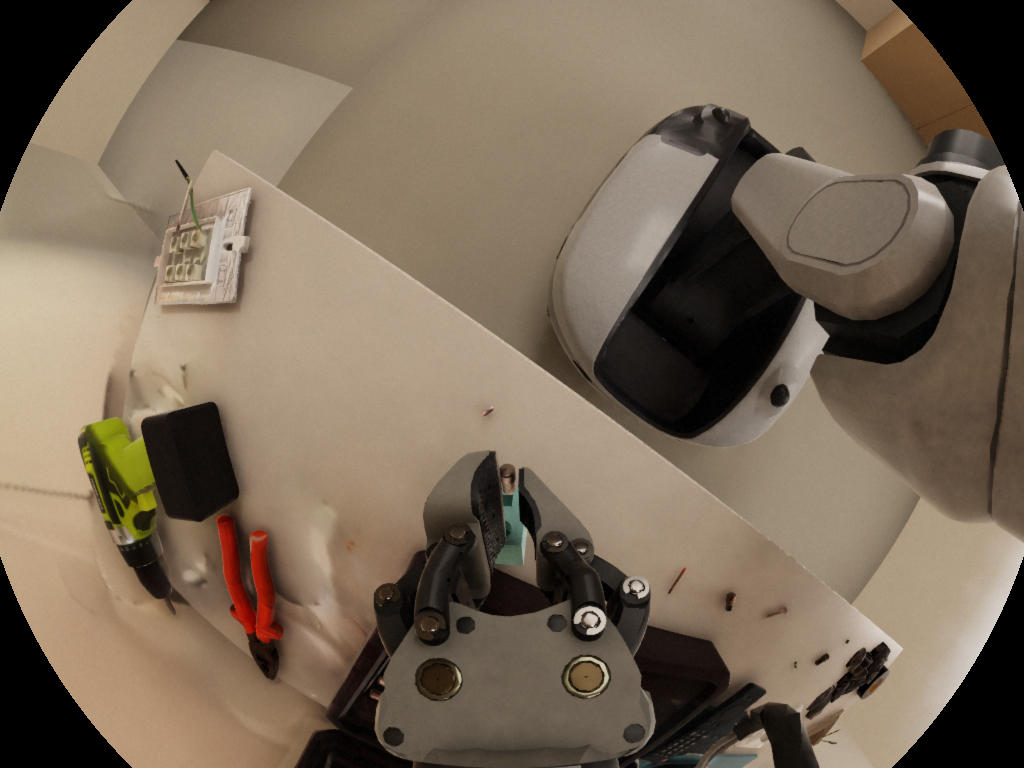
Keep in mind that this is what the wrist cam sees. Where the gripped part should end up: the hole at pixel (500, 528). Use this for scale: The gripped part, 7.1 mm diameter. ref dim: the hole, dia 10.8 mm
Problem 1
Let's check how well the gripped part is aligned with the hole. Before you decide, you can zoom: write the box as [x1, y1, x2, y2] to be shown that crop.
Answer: [460, 440, 560, 540]
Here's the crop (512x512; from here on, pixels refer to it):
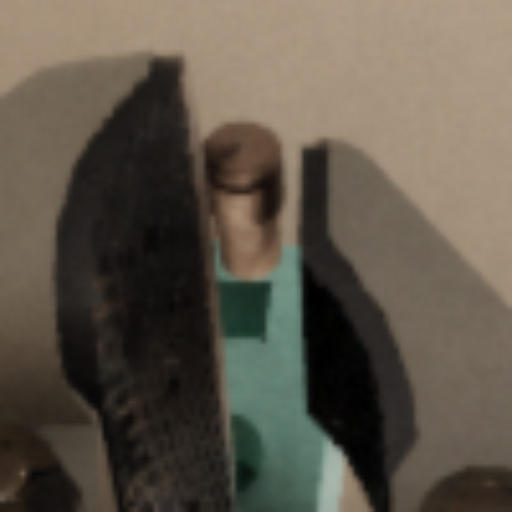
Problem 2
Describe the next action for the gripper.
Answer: Move the gripped part 6.4 mm to the left and 7.5 mm nearer to the camera. Then guide it straight in.
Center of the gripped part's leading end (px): (250, 260)
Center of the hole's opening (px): (209, 454)
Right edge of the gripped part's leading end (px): (281, 256)
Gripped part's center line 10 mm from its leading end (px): (244, 190)
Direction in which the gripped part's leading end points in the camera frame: [0.05, 0.82, 0.57]
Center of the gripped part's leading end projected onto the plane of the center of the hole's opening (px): (265, 384)
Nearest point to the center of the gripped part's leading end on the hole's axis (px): (189, 333)
